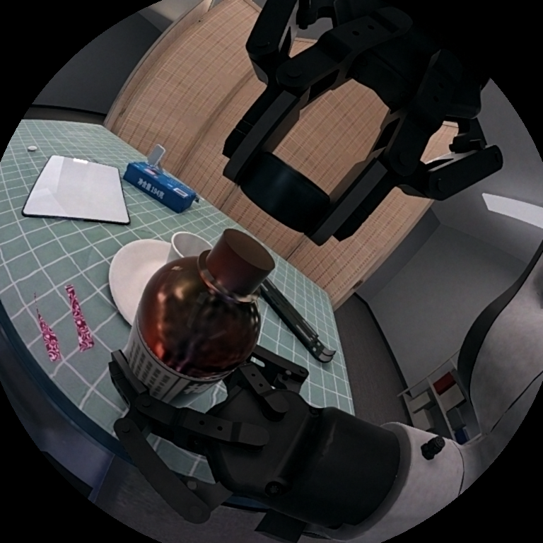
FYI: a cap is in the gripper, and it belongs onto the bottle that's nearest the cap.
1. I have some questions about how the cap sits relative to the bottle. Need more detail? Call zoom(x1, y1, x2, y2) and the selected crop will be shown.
zoom(180, 160, 320, 300)
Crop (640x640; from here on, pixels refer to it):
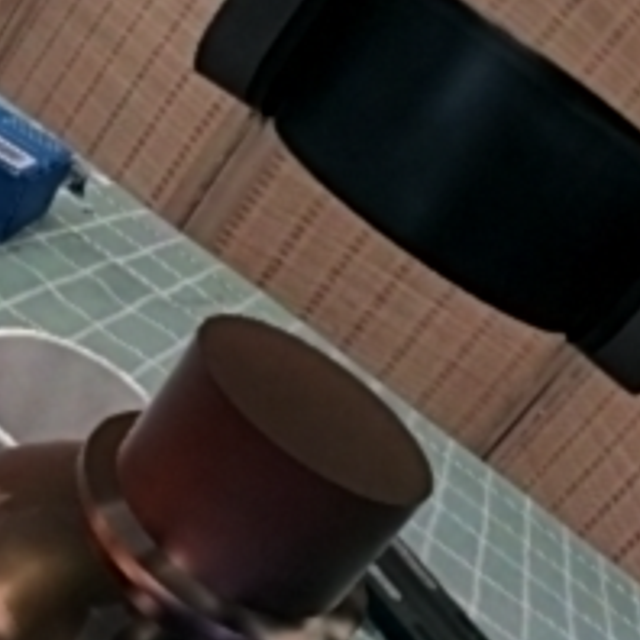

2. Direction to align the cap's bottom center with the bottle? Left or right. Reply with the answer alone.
Right

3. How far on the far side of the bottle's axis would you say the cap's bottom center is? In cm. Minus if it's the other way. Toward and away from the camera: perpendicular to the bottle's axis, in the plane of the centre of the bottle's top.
0.2

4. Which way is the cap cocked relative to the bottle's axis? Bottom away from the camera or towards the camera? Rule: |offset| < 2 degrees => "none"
Away

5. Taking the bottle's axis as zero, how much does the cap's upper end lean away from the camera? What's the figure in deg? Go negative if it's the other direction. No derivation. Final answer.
-3

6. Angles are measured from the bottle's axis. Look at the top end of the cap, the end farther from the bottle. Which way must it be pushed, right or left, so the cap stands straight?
Right

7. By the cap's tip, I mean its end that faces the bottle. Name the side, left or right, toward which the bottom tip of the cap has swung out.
right

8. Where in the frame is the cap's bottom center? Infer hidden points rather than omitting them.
[426, 218]

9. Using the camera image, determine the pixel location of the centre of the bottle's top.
[320, 403]

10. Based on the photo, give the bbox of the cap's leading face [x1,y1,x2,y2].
[270, 114, 571, 337]

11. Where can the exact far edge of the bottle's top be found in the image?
[346, 366]

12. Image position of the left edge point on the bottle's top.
[206, 317]

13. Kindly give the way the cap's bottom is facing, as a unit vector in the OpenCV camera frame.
[-0.58, 0.69, 0.43]

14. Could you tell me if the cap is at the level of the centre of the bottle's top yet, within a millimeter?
No

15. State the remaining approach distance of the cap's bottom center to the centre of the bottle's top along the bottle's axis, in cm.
1.8 cm

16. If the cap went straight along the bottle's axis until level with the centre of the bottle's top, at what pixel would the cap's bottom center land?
[302, 379]
